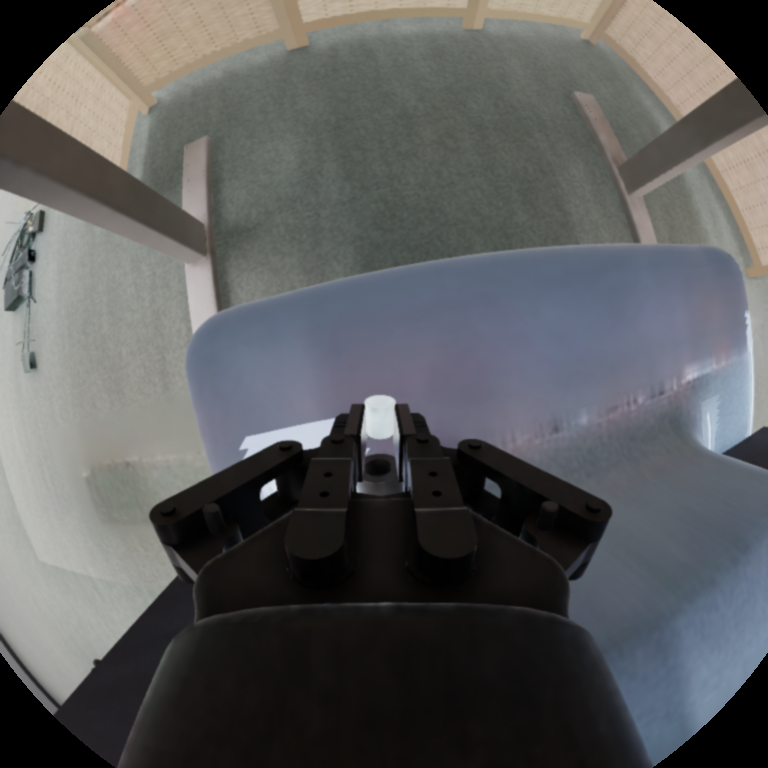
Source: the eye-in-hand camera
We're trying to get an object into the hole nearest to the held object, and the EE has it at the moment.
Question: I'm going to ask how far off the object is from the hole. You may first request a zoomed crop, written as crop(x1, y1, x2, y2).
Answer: crop(310, 390, 450, 530)
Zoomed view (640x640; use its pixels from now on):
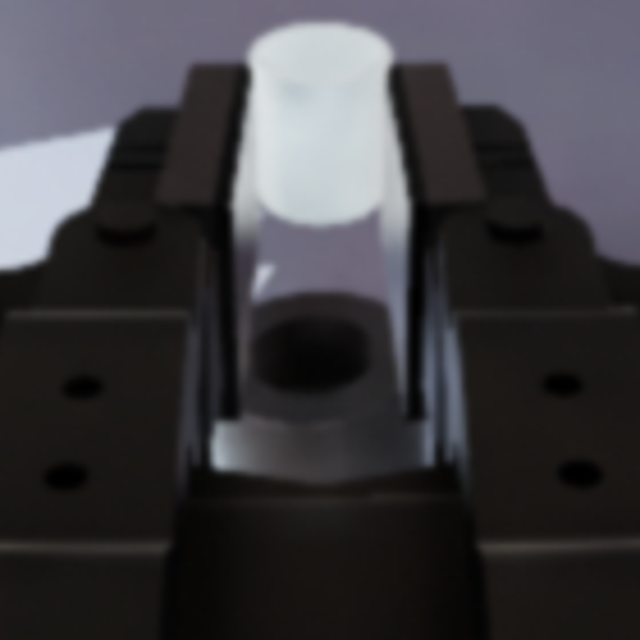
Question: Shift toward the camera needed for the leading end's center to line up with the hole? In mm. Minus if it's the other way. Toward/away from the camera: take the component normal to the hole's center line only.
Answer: -4
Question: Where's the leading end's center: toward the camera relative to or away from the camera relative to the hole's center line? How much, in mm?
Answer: 4 mm toward
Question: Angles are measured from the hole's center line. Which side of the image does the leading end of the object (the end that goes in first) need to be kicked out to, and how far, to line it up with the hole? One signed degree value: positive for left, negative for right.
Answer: -4°
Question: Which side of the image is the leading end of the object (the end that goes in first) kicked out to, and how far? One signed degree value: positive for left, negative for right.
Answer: 4°
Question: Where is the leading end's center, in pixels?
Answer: (321, 196)
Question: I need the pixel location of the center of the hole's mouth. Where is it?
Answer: (311, 353)
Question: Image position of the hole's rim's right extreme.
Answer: (375, 348)
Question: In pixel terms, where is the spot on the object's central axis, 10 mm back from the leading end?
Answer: (321, 114)
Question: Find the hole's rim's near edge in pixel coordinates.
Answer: (314, 393)
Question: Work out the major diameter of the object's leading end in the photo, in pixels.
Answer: 128
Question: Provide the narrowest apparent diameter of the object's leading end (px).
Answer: 64
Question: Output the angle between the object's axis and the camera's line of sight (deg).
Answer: 60
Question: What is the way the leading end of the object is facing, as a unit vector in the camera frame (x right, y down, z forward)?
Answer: [0.00, 0.93, 0.37]
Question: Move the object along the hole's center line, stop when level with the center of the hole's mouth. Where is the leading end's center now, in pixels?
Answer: (335, 370)
